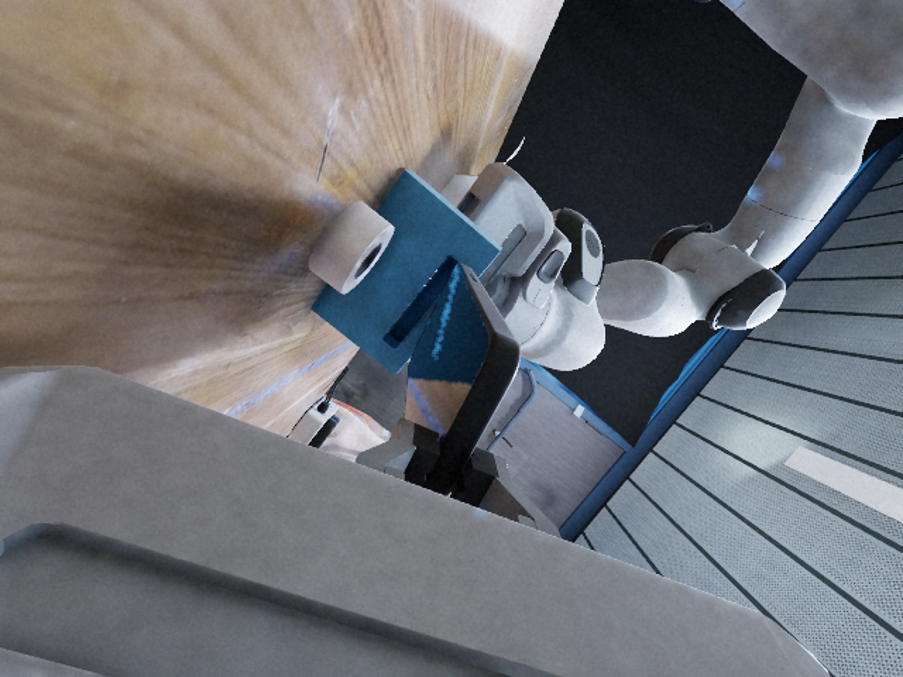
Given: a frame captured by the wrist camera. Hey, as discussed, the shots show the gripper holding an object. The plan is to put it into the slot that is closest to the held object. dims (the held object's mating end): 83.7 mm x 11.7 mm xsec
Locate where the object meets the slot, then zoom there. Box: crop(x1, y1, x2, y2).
crop(180, 140, 560, 520)
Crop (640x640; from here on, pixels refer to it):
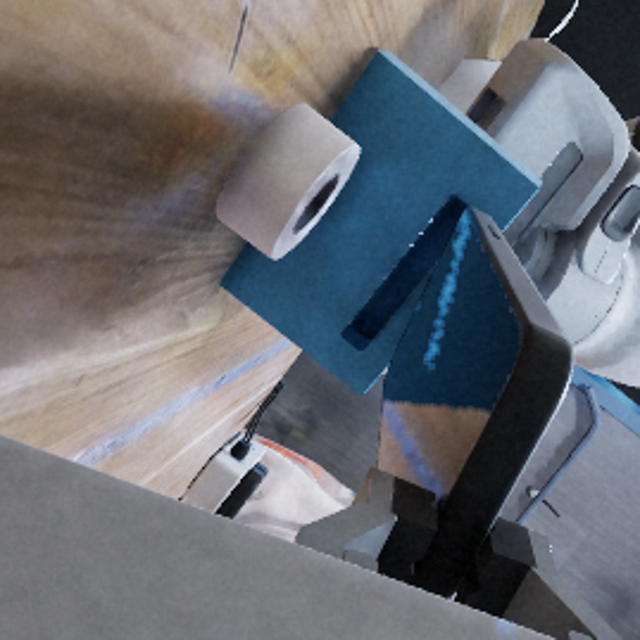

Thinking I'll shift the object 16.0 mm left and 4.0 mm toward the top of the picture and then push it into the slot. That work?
Not yet. Tilt the object's back end 13.0 degrees left, pivoting on its leading end. Roll it 13.1 degrees clockwise, as seen from its back end. Then make that move, and guide it straight in.

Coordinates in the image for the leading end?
(434, 297)

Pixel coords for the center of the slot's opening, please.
(405, 277)

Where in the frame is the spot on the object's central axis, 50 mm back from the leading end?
(439, 336)

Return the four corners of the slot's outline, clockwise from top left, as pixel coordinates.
(452, 192), (477, 213), (362, 353), (339, 335)

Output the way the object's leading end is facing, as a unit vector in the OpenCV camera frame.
[-0.06, -0.32, 0.94]

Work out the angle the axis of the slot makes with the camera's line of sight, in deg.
21.0 degrees

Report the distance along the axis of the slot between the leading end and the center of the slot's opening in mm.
Hard to tell at this size: roughly 0 to 29 mm. A closer look would settle it.

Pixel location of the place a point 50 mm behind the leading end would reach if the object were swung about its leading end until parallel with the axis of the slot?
(408, 339)

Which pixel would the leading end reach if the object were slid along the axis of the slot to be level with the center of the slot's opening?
(441, 287)
